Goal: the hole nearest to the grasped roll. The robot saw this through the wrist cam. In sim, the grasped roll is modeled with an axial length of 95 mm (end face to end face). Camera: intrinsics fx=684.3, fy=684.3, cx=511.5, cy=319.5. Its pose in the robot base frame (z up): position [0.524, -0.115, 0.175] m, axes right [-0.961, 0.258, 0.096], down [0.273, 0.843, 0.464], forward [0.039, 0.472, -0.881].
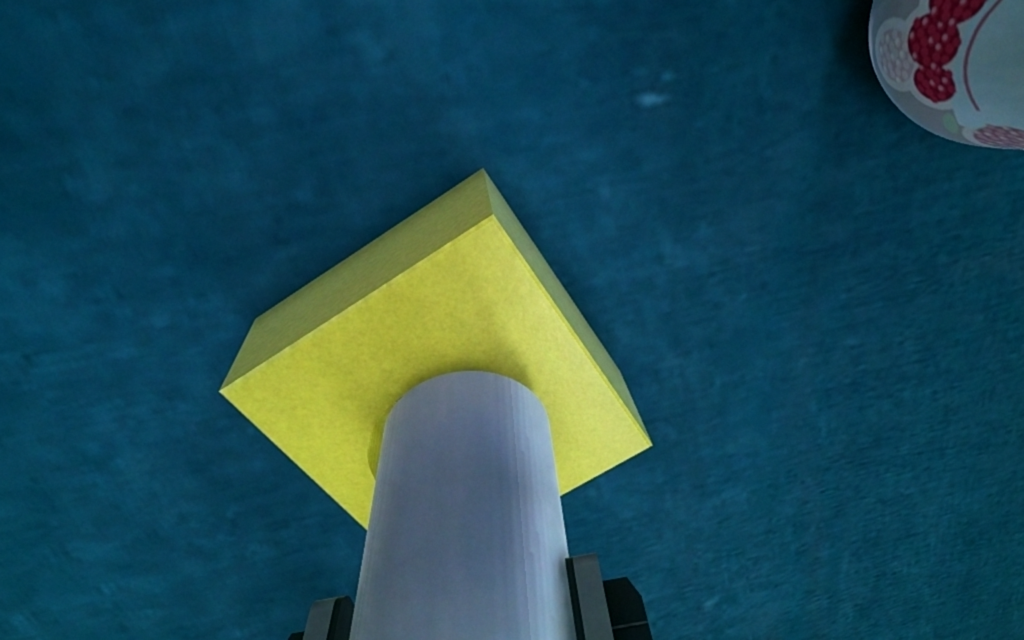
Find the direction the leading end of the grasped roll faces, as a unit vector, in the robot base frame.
[-0.06, -0.06, -1.00]
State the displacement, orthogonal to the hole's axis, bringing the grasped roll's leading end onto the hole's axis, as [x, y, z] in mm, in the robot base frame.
[7.7, 11.8, 0.0]
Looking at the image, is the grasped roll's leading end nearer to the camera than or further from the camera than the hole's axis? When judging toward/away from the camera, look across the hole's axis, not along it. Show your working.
Leading end at (466,436), hole at (452,450)
Gap along the axis ≈ 11.1 mm
Pushed straight in, it lands at (465,413)
Its miss has a component of 35.8 px nearer to the camera
Scale that way ≈ 2.68 px/mm
Offset = 35.8 / 2.68 = 13.4 mm
Answer: Nearer
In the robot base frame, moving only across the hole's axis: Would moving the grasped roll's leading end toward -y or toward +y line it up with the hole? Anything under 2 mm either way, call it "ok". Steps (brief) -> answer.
Move to the right ≈ -4.4 mm, along [-0.97, 0.26, 0.00]
Move further from the camera ≈ 13.4 mm, along [0.26, 0.97, 0.00]
y: -4.4 × 0.26 + 13.4 × 0.97 = 11.9 mm
Answer: +y
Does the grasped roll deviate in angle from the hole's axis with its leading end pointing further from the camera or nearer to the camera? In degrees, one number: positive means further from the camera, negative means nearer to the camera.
-4
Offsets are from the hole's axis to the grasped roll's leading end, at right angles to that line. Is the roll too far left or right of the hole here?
right
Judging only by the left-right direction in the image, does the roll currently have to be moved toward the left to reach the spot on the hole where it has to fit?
Yes
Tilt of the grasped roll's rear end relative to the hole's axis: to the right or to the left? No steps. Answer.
Left
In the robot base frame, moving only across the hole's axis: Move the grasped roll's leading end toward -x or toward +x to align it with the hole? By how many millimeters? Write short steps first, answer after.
Move to the right ≈ -4.4 mm, along [-0.97, 0.26, 0.00]
Move further from the camera ≈ 13.4 mm, along [0.26, 0.97, 0.00]
x: -4.4 × -0.97 + 13.4 × 0.26 = 7.8 mm
Answer: +x, 7.8 mm
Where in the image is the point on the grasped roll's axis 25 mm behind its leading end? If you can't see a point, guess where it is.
(466,502)
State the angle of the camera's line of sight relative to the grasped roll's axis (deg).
41°
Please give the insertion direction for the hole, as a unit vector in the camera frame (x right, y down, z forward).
[-0.10, -0.46, 0.88]
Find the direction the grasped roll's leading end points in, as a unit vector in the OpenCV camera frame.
[-0.05, -0.53, 0.85]
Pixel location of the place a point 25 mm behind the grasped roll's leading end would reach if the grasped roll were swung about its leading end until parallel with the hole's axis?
(470,497)
